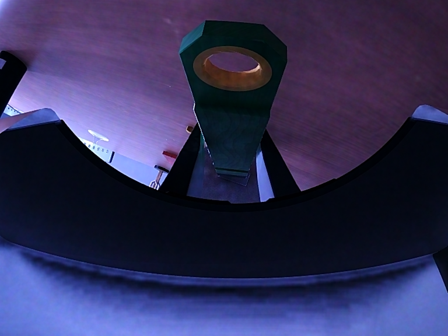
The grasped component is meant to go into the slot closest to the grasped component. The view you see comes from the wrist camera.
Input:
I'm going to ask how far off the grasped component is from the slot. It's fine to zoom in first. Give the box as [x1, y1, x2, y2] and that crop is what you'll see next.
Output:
[180, 110, 280, 210]
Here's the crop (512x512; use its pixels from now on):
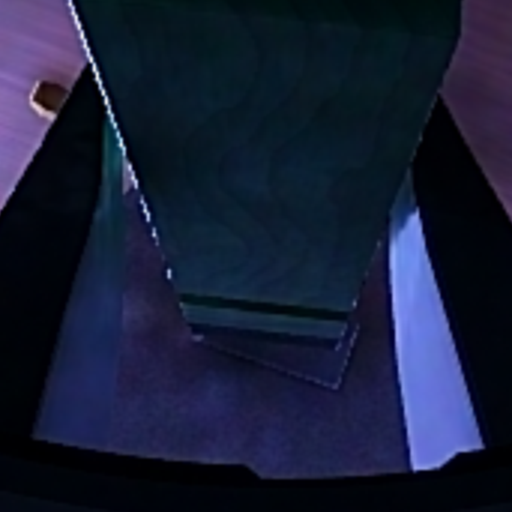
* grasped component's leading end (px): (267, 311)
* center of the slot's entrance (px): (275, 332)
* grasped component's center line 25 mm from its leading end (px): (267, 284)
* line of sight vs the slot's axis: 12°
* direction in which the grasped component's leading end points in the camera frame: [0.03, 0.19, 0.98]
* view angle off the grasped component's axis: 10°
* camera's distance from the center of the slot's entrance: 22.7 cm
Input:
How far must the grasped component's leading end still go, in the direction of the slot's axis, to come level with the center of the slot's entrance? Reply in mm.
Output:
Can't tell exactly when looking along the axis: roughly 0 to 5 mm. A look from the side would settle it.
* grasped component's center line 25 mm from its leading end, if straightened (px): (268, 277)
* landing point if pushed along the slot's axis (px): (267, 312)
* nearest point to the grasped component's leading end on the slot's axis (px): (275, 330)
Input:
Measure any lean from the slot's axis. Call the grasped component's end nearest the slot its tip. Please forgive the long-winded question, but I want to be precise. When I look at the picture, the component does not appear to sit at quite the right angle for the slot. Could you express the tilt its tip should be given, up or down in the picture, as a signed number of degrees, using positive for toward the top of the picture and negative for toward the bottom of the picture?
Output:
-3°
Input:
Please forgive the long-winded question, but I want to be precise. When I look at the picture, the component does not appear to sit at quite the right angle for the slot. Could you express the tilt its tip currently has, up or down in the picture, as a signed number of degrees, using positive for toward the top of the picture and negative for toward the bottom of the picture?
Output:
+3°
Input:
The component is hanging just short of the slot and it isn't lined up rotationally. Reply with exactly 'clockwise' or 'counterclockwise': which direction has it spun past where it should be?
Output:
counterclockwise
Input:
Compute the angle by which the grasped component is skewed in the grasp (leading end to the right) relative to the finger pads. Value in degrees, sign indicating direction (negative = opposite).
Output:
0
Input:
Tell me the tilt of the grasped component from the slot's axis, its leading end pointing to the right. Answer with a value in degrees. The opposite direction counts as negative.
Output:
0
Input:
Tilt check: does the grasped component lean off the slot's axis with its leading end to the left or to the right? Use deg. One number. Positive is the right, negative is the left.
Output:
0
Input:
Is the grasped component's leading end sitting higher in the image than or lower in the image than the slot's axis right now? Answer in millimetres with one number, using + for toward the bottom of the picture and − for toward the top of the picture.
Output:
-3.8
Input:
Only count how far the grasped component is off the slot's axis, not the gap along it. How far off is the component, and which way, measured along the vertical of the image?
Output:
3.8 mm toward the top
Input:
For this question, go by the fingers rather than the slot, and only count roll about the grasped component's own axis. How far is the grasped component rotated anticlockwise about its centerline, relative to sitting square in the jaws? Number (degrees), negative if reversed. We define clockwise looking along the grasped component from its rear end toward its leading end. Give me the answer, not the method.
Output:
-6
